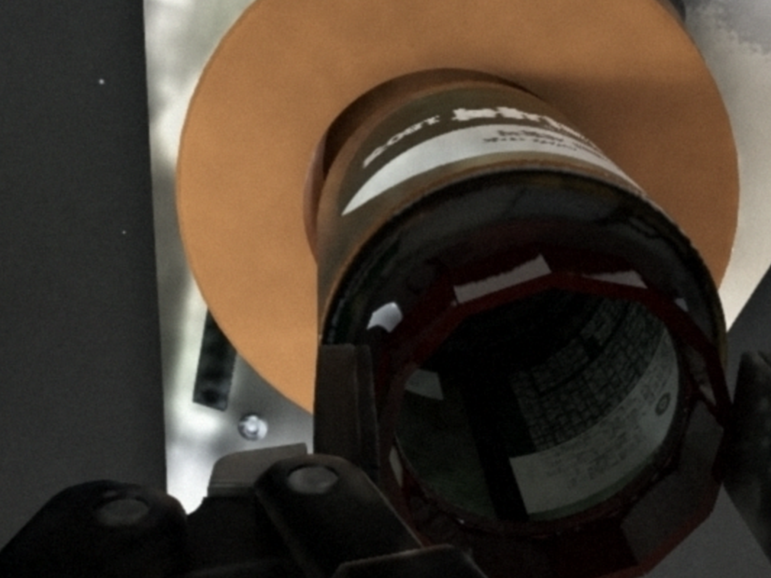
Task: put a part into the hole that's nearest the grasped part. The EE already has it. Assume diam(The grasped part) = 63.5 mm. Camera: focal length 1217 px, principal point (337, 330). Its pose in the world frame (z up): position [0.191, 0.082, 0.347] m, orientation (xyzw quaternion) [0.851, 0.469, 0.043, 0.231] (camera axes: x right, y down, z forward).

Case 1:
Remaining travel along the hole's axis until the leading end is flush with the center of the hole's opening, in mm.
10.0 mm

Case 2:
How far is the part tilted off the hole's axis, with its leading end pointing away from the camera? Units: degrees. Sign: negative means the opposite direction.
7

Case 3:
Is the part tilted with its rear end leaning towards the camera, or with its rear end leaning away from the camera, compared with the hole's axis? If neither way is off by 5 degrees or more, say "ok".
towards

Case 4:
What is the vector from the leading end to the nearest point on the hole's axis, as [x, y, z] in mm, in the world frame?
[-0.2, -3.9, 0.0]

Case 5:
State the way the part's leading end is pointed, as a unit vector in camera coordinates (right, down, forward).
[-0.02, -0.35, 0.94]

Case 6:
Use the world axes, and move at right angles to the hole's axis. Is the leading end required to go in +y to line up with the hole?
no

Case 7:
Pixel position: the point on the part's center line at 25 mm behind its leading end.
(474, 255)

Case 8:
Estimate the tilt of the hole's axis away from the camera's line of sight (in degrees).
21

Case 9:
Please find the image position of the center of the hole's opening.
(447, 214)

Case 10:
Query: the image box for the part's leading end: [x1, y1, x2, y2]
[323, 84, 596, 349]

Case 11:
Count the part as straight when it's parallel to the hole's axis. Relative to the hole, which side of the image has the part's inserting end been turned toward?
Left

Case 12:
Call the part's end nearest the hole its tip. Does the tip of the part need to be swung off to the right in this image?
Yes.

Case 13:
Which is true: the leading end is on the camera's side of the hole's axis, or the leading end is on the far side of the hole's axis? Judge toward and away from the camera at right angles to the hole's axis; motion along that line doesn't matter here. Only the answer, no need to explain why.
camera's side

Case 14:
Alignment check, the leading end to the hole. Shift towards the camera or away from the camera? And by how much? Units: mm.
2.3 mm away

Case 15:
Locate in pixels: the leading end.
(460, 222)

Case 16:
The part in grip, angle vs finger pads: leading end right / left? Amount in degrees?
1 degree left

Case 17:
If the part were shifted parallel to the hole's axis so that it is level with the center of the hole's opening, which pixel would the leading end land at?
(462, 207)

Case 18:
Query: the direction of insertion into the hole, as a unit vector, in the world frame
[0.00, 0.00, -1.00]
